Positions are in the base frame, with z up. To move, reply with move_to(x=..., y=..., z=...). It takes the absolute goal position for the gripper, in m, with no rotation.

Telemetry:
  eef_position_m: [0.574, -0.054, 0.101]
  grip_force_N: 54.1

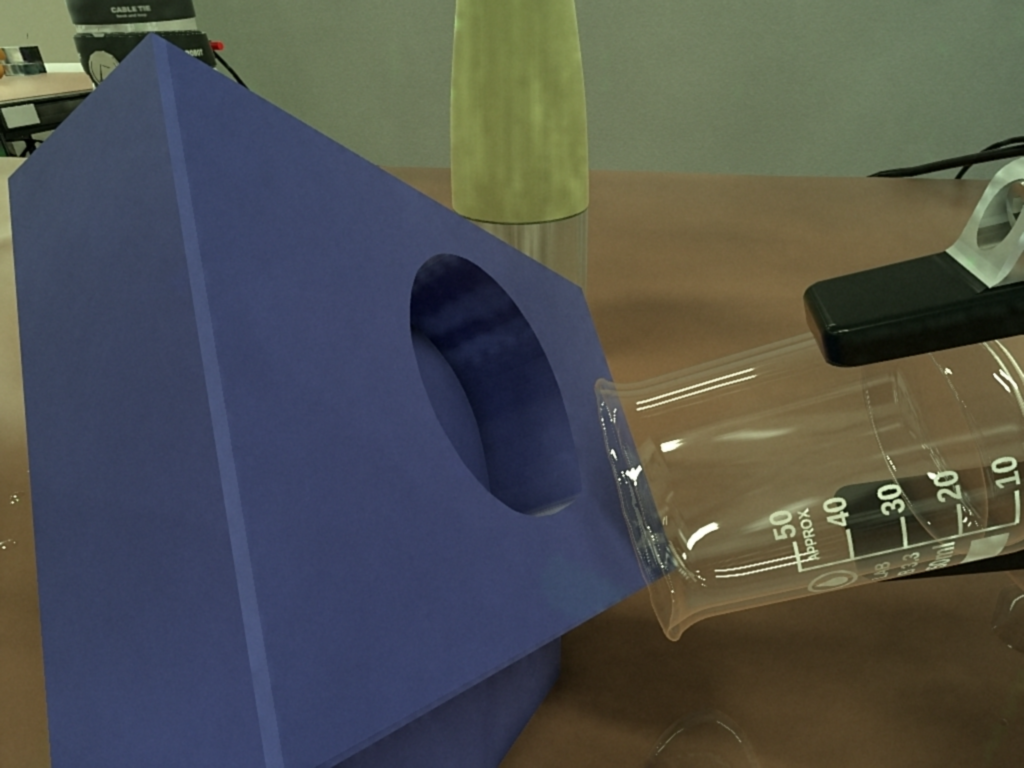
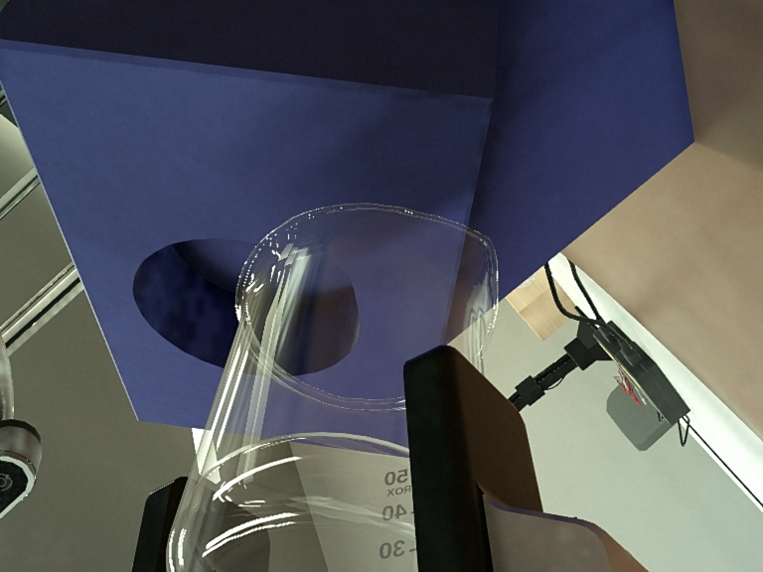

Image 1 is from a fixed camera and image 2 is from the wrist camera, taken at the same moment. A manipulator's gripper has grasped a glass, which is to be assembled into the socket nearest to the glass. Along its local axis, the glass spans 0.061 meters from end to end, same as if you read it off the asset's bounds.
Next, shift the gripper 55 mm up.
move_to(x=0.574, y=-0.054, z=0.156)

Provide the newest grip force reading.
54.1 N
